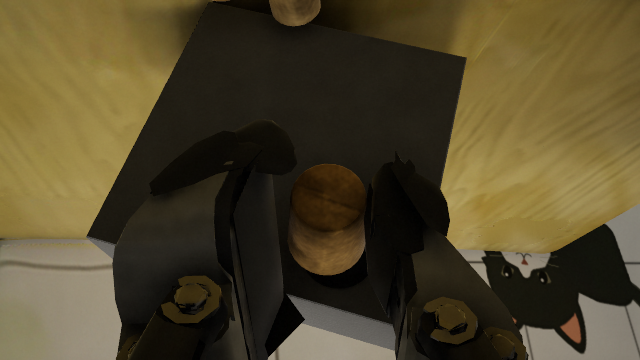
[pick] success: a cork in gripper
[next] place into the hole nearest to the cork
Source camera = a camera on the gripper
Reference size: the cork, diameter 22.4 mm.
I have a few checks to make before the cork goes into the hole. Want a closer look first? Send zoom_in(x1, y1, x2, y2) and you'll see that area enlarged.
zoom_in(190, 130, 400, 340)
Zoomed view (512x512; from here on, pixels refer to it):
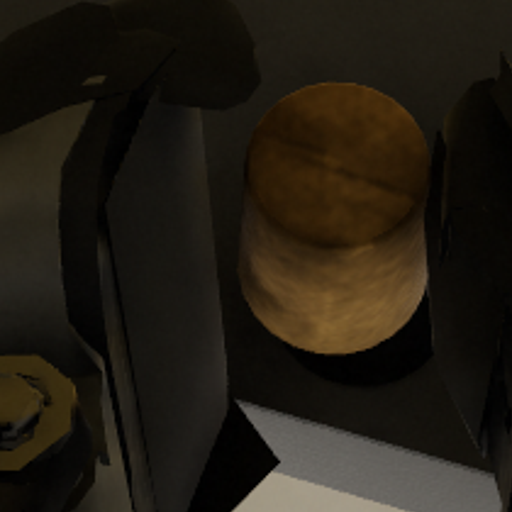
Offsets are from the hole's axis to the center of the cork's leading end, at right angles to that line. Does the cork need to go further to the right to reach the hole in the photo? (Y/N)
Y
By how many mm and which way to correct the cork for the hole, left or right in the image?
3.7 mm right
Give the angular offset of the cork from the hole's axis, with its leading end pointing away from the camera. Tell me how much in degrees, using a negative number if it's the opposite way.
2
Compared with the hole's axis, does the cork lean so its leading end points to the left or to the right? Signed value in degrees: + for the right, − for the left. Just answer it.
0
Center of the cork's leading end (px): [333, 261]
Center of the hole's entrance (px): [361, 295]
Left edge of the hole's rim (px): [269, 290]
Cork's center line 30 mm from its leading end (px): [337, 164]
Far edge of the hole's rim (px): [365, 209]
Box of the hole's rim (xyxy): [269, 210, 453, 386]
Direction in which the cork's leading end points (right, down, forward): [0.00, 0.41, 0.91]
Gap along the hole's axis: 12.5 mm
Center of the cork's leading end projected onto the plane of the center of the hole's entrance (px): [332, 295]
